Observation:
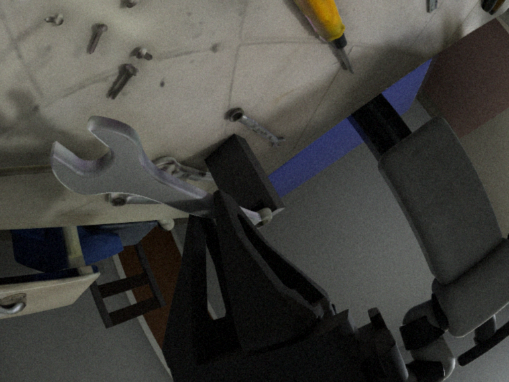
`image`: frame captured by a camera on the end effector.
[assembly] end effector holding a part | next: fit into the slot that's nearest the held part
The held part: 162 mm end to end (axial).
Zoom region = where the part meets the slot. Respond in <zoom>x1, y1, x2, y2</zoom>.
<zoom>220, 170, 320, 270</zoom>
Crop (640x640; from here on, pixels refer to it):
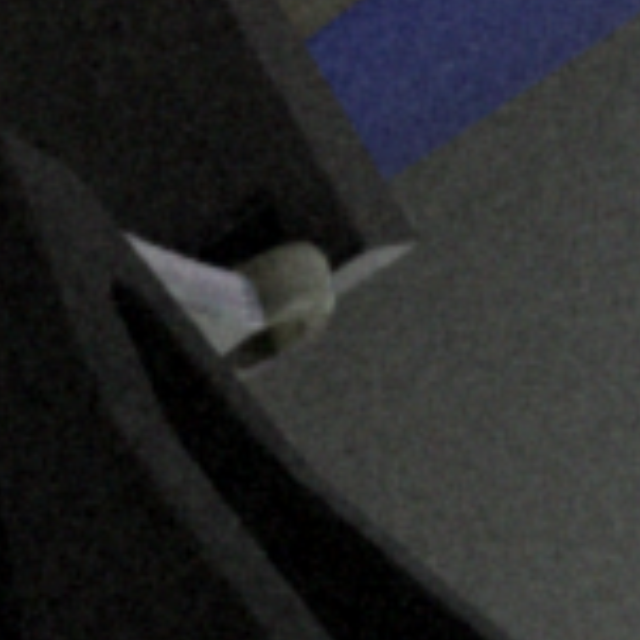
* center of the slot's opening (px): (210, 258)
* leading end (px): (281, 332)
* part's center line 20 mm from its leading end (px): (221, 309)
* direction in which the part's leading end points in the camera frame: [0.40, 0.27, 0.88]
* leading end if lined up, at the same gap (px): (189, 261)
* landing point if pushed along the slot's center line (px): (301, 327)
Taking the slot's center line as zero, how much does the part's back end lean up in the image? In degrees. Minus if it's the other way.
13
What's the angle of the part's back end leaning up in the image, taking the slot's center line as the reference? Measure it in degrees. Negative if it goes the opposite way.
13
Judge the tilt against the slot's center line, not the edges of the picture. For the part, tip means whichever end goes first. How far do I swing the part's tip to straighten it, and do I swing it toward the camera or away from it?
5°, toward the camera
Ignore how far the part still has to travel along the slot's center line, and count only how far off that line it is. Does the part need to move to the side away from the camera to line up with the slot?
Yes
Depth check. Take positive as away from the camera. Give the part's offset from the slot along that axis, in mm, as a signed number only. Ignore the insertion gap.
-12.0
